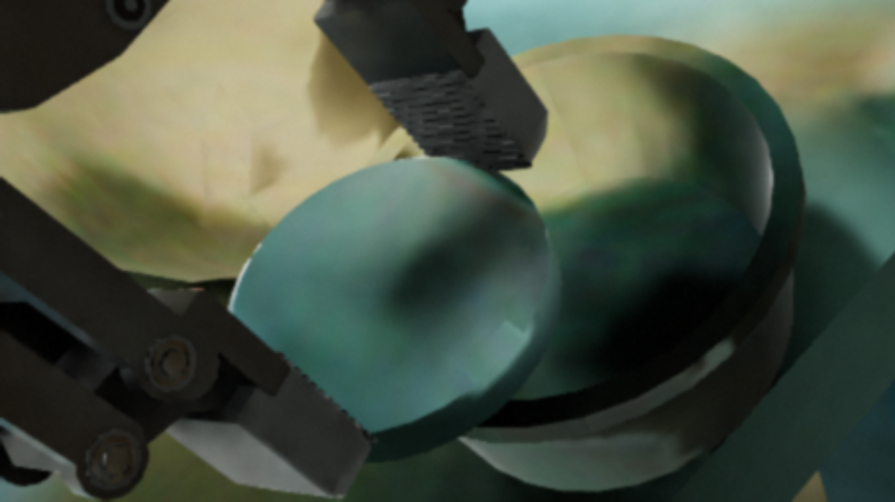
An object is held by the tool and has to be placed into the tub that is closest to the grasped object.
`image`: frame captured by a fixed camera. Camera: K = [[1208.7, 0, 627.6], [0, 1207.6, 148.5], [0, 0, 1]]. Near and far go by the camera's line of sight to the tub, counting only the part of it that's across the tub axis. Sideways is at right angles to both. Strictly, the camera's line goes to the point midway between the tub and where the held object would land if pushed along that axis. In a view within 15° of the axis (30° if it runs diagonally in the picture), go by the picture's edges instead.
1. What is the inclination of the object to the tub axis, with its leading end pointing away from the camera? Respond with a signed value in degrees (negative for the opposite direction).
+1

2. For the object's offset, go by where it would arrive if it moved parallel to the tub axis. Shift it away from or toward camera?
Away

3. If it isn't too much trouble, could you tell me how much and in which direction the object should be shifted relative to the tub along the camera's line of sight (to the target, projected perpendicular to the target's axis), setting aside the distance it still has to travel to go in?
8.6 mm away from the camera

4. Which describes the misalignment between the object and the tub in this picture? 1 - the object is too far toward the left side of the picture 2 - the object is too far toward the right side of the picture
1

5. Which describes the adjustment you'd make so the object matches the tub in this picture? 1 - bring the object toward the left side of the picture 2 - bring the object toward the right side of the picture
2

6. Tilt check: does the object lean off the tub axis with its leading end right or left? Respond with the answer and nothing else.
left

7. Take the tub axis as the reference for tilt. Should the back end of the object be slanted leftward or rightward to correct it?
It should be slanted leftward.
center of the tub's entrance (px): (555, 206)
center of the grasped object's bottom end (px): (408, 321)
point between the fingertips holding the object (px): (420, 298)
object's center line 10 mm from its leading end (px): (382, 278)
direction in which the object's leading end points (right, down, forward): [0.21, 0.66, 0.72]
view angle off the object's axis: 41°
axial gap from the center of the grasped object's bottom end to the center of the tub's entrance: 4.1 mm
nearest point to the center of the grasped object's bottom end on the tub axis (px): (546, 189)
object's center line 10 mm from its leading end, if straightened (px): (378, 279)
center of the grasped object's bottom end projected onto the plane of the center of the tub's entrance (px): (420, 338)
